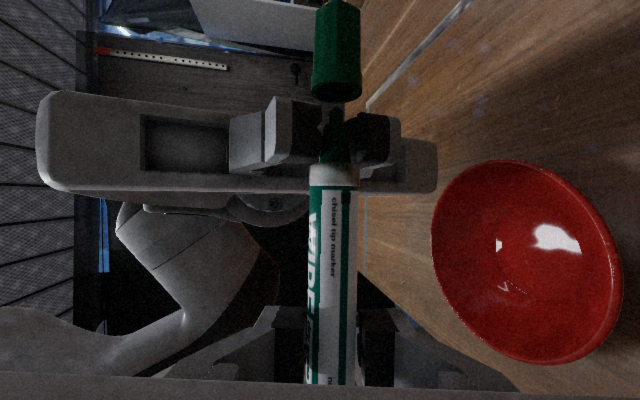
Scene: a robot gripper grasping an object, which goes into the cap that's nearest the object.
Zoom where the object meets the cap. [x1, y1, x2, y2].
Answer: [260, 30, 410, 180]
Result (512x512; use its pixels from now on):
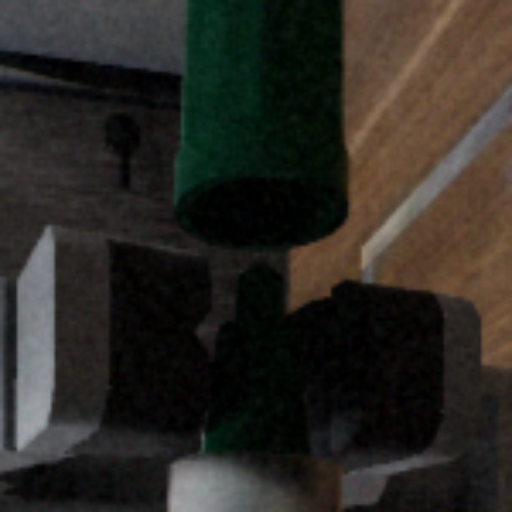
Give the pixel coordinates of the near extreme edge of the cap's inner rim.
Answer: (261, 177)
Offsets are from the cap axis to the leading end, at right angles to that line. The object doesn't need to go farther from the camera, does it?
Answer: Yes, it does.
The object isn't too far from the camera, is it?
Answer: No, it isn't.
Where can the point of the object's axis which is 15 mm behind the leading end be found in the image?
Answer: (256, 411)
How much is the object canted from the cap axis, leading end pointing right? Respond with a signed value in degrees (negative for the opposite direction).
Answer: 1
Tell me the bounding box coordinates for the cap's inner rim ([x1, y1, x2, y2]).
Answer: [187, 177, 335, 246]
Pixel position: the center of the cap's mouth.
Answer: (261, 215)
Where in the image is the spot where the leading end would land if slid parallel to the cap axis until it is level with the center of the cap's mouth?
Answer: (260, 199)
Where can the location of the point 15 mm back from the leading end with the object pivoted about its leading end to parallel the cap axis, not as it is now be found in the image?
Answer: (258, 410)
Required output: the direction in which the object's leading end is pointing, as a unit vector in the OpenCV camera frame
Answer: [0.02, -1.00, -0.02]
